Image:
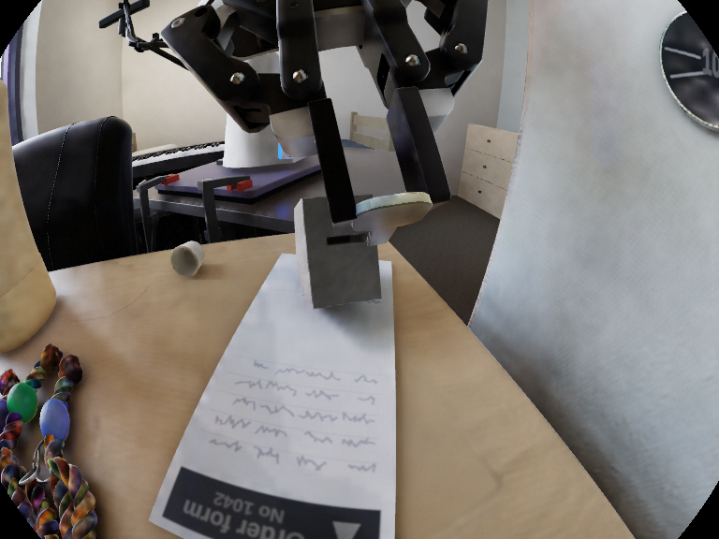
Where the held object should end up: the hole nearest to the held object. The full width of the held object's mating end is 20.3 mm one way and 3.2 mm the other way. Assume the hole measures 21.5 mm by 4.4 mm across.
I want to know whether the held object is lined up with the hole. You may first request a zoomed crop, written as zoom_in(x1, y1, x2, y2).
zoom_in(300, 110, 520, 330)
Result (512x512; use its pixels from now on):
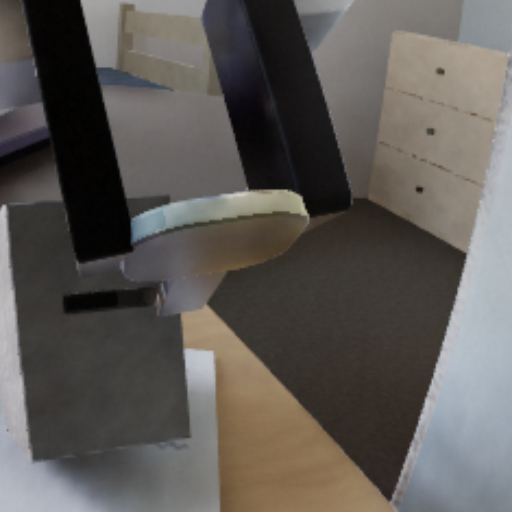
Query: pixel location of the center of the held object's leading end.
[179, 305]
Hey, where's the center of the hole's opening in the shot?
[110, 300]
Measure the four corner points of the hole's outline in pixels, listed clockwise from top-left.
[62, 294], [155, 286], [157, 305], [64, 314]
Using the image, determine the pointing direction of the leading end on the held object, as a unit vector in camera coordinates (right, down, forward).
[-0.03, 0.10, 0.99]
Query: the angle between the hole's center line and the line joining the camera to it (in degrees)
15°
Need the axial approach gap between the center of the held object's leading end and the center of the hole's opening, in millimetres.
27.1 mm
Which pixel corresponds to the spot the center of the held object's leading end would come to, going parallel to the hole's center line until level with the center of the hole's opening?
[135, 306]
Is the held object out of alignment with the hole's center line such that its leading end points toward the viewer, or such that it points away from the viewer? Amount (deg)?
Away, 16°
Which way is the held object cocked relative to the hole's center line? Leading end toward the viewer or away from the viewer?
Away
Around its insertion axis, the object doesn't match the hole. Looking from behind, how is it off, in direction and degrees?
Counter-clockwise by 3°
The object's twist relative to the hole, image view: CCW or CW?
CCW
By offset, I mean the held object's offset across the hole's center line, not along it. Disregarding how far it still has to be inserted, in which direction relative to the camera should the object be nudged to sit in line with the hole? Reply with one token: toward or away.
toward
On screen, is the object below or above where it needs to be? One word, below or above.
below
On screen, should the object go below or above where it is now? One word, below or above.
above
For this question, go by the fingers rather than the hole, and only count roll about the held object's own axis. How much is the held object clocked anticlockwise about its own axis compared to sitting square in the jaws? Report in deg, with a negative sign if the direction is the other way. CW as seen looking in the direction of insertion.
-3
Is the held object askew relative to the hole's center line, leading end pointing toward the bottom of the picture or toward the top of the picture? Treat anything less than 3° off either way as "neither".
Down
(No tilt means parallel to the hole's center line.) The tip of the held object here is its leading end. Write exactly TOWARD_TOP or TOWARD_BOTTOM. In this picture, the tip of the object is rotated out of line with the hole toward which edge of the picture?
TOWARD_BOTTOM
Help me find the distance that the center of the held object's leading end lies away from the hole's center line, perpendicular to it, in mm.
5.9 mm
